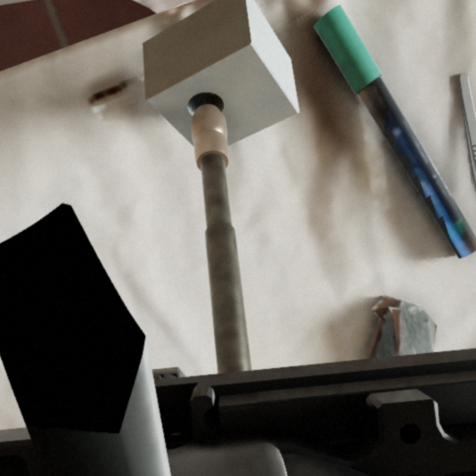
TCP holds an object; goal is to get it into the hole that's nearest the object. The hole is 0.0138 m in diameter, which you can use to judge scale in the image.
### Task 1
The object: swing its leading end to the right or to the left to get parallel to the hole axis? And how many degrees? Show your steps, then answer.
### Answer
Leading end at x=207, y=112
50 mm back along its center line: x=218, y=215
If it were straight, that would be at x=217, y=225
The difference has a component of 1.2 px to the right
At about 2.88 px/mm, that's 1.2 / 2.88 = 0.4 mm
Its back end leans asin(0.4 / 50) = 0° that way
=> 0°
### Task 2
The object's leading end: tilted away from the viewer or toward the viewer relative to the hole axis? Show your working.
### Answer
If it were straight, the object would be seen about 47° from end-on
It's seen about 41° from end-on
Its back end leans 47 - 41 = 6° toward the viewer, so its leading end points away from the viewer
=> away
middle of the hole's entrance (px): x=205, y=106
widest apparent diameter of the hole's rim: 36 px
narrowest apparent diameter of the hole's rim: 27 px
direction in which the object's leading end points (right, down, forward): [-0.11, -0.89, 0.45]
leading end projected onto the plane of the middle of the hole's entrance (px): x=206, y=106
